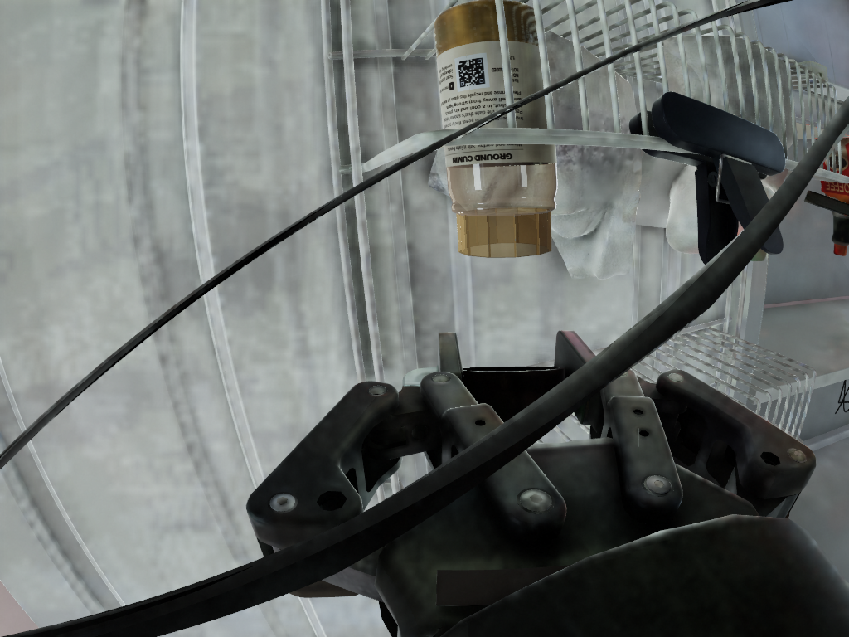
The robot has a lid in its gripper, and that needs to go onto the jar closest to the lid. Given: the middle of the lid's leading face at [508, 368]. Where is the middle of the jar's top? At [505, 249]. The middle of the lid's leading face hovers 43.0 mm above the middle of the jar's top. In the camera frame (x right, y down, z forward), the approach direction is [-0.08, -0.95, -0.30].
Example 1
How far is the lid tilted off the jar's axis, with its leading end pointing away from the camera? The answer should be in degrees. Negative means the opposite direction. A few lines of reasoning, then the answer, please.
Leading end at [508, 368]
10 mm back along its center line: [508, 394]
If it were straight, that would be at [508, 391]
The difference has a component of 4.5 px nearer to the camera
At about 1.18 px/mm, that's 4.5 / 1.18 = 3.8 mm
Its rear end leans asin(3.8 / 10) = 22° that way, so its leading end points further from the camera
Answer: +22
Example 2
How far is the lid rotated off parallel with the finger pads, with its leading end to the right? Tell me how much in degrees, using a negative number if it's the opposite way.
+1
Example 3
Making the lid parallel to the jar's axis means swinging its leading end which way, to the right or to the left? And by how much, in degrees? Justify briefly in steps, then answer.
Leading end at [508, 368]
10 mm back along its center line: [508, 394]
If it were straight, that would be at [508, 391]
The difference has a component of 0.0 px to the right
At about 2.51 px/mm, that's 0.0 / 2.51 = 0.0 mm
Its rear end leans asin(0.0 / 10) = 0° that way
Answer: 0 degrees
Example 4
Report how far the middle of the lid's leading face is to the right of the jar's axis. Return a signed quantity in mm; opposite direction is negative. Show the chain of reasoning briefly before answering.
Leading end at [508, 368], jar at [505, 249]
Gap along the axis ≈ 43.0 mm
Pushed straight on, it lands at [506, 259]
Its miss has a component of 0.8 px to the right
Scale that way ≈ 2.58 px/mm
Offset = 0.8 / 2.58 = 0.3 mm
Answer: +0.3
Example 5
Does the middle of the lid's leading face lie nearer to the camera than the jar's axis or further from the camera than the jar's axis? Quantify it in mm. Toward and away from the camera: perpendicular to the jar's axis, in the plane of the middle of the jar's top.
Hard to tell from this view: somewhere between 30.0 mm nearer and 19.0 mm nearer. A closer look or another angle would help.
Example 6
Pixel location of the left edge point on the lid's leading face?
[452, 368]
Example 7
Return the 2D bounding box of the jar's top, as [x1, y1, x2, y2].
[459, 242, 551, 257]
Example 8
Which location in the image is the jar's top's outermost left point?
[459, 251]
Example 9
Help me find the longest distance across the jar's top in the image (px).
92 px
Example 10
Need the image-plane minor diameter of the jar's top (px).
15 px
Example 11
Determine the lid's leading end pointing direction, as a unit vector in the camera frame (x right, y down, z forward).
[0.00, -1.00, 0.08]
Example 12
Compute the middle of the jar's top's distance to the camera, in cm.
17.8 cm
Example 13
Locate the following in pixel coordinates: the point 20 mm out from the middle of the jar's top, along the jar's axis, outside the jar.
[507, 296]
